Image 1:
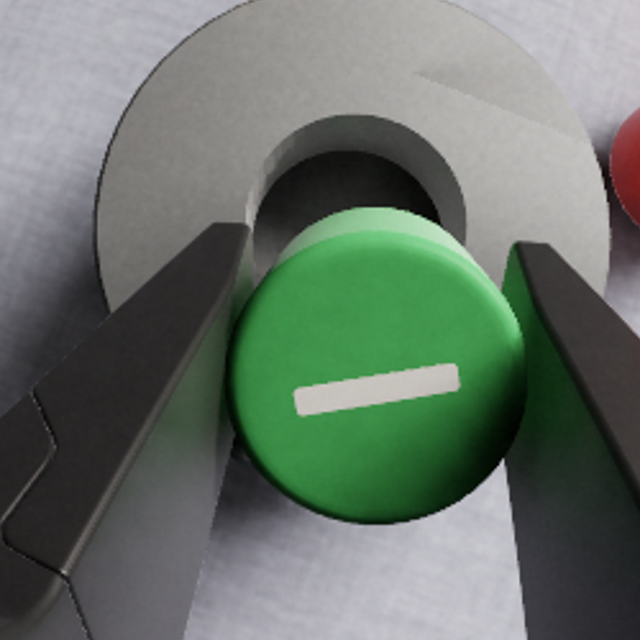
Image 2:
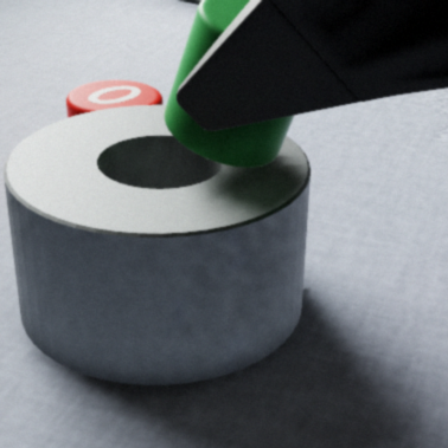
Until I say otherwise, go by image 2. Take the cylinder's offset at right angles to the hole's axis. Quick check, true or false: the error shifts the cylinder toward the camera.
False

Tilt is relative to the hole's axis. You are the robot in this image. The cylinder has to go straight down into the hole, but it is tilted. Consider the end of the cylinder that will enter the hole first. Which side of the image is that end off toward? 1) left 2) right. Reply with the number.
1

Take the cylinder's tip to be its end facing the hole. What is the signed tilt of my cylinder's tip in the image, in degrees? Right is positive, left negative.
-17°

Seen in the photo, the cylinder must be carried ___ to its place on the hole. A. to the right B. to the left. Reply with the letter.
B

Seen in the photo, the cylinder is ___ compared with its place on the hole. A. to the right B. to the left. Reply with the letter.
A

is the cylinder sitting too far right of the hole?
yes

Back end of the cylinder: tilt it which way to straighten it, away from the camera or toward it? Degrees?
Away from the camera, 6°
